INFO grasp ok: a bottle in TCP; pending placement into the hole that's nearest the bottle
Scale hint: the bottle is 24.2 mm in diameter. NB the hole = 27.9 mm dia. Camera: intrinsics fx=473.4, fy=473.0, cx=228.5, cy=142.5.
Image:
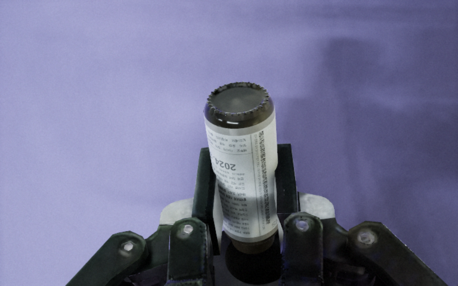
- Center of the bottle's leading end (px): [252, 236]
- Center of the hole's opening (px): [258, 255]
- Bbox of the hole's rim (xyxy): [225, 228, 293, 284]
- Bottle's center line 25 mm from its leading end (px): [248, 194]
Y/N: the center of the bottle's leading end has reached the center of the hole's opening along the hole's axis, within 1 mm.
Yes
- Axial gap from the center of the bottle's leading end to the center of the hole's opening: 0.5 mm
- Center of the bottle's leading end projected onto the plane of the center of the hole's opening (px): [253, 237]
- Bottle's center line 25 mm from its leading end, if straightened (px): [247, 195]
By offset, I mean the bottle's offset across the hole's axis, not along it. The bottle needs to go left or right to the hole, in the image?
Right
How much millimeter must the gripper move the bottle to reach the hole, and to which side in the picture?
1.4 mm to the right
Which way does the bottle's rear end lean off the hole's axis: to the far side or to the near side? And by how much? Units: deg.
1° to the far side
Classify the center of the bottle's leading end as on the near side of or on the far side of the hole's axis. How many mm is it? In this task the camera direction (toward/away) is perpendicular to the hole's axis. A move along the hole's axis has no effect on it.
9.5 mm to the far side
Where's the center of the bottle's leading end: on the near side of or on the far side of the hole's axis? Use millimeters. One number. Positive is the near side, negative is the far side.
-9.5
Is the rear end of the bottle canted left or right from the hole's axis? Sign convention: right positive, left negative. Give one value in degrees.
1
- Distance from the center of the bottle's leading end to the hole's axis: 9.6 mm
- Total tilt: 1°
